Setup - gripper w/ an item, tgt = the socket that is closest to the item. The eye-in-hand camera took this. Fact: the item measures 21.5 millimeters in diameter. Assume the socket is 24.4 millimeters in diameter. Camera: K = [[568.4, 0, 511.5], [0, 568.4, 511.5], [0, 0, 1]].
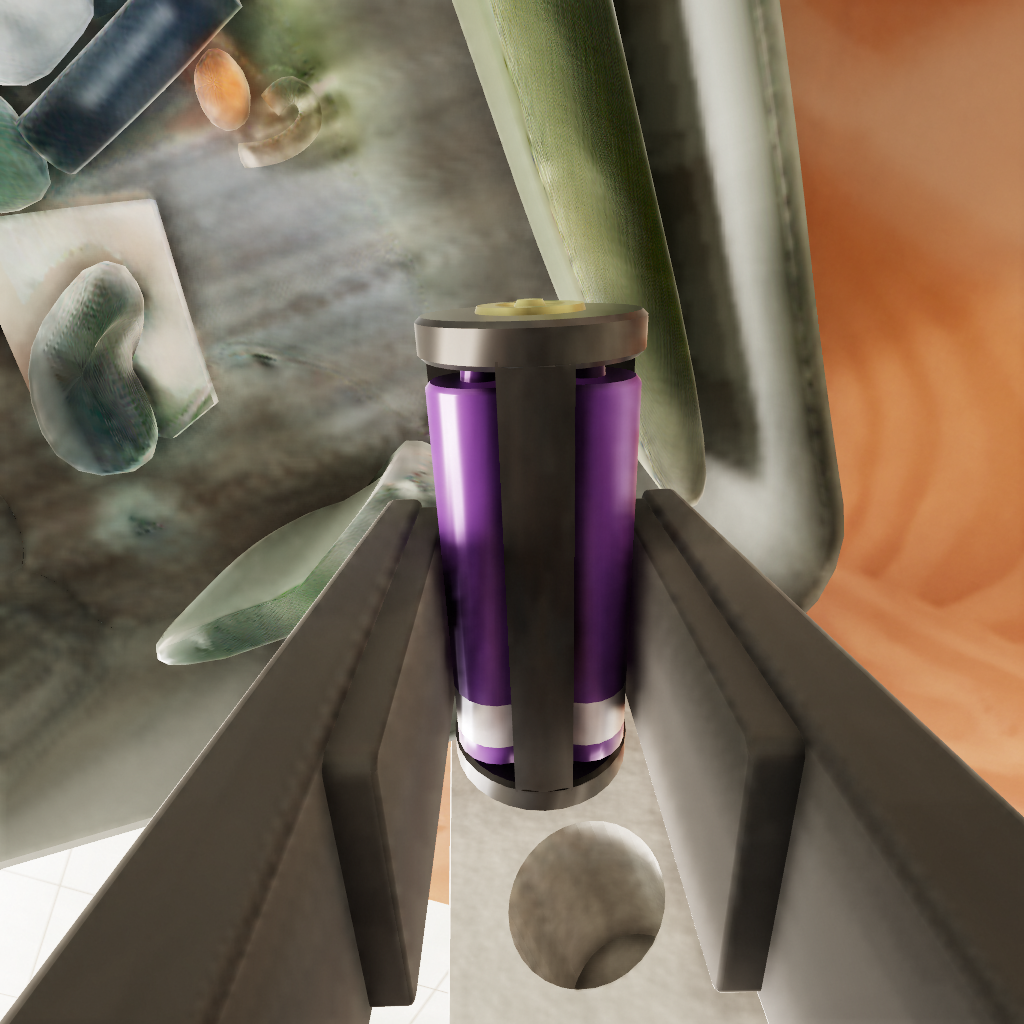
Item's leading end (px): (540, 740)
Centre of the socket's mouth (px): (584, 894)
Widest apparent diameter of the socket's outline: 172 px
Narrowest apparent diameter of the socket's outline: 152 px
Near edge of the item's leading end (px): (570, 810)
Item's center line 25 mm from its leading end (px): (536, 573)
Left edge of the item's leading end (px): (459, 763)
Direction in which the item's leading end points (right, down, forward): [0.04, 0.92, 0.40]
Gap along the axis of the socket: 3.15 cm
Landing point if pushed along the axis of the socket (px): (607, 892)
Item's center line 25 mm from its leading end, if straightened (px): (470, 582)
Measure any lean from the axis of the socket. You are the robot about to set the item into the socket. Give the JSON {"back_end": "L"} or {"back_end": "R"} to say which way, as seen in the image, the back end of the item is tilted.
{"back_end": "R"}
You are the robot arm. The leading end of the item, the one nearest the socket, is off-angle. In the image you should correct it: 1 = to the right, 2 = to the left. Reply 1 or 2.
1
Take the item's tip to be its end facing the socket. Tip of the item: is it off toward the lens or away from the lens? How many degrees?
Away from the lens, 6°
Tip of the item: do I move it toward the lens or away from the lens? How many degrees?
Toward the lens, 6°
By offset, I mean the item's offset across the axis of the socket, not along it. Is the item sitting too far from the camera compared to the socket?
No
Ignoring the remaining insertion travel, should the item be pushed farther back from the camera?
Yes.
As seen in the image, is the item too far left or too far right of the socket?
Too far right
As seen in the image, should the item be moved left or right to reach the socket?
Left
